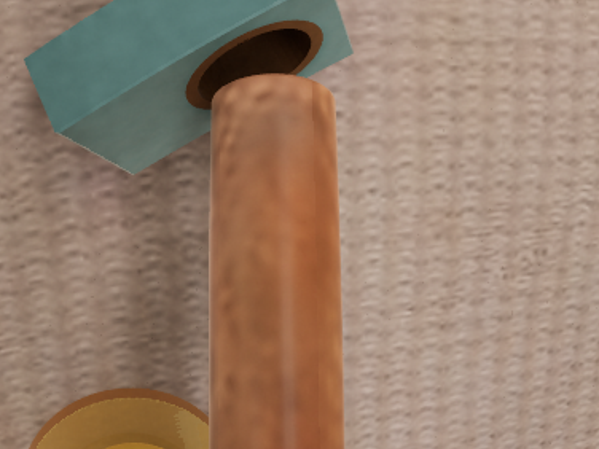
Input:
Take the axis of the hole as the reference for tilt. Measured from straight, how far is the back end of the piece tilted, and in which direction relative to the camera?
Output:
7°, toward the camera
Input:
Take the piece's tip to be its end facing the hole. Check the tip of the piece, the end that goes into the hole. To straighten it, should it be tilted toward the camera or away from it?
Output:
Toward the camera
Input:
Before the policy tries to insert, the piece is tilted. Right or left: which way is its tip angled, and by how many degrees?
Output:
Right, 24 degrees
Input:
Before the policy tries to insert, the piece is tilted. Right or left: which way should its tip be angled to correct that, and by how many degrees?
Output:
Left, 24 degrees
